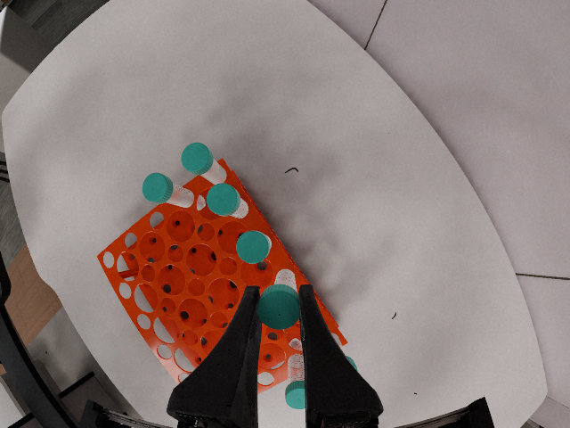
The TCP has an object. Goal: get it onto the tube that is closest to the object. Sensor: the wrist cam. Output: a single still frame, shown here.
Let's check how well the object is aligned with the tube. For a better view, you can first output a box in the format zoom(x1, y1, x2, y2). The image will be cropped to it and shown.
zoom(230, 250, 330, 350)
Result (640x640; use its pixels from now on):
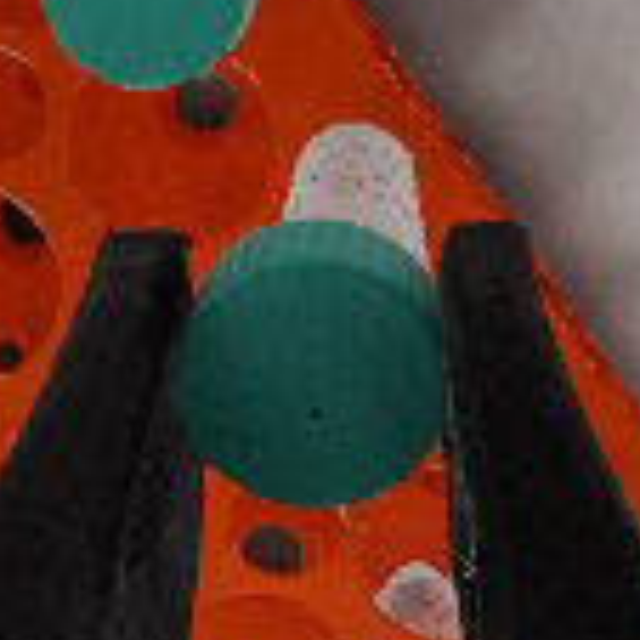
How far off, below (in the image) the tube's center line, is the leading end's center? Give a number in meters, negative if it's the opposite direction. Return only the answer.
-0.0040
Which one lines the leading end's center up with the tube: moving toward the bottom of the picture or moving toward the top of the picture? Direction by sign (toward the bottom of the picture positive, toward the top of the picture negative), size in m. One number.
0.0040
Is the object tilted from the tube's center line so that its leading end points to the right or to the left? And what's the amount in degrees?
right, 1.1°
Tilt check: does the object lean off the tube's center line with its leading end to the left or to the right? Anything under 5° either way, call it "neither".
neither
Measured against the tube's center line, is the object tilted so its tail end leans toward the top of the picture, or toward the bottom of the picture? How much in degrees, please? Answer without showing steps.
down, 5.6°
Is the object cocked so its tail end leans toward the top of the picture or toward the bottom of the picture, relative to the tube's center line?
down
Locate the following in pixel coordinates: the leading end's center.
[319, 341]
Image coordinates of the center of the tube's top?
[348, 294]
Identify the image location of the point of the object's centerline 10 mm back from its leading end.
[313, 387]
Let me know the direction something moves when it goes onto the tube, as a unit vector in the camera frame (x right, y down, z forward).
[0.01, 0.07, 1.00]
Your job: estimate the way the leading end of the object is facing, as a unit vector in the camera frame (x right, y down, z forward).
[0.03, -0.02, 1.00]
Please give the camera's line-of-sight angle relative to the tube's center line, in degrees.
13.6°
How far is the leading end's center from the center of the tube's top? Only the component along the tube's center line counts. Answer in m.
Can't tell exactly when looking along the axis: probably 0.0300 to 0.0480 m. A look from the side would help.
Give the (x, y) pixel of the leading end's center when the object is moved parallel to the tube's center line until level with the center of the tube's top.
[327, 255]
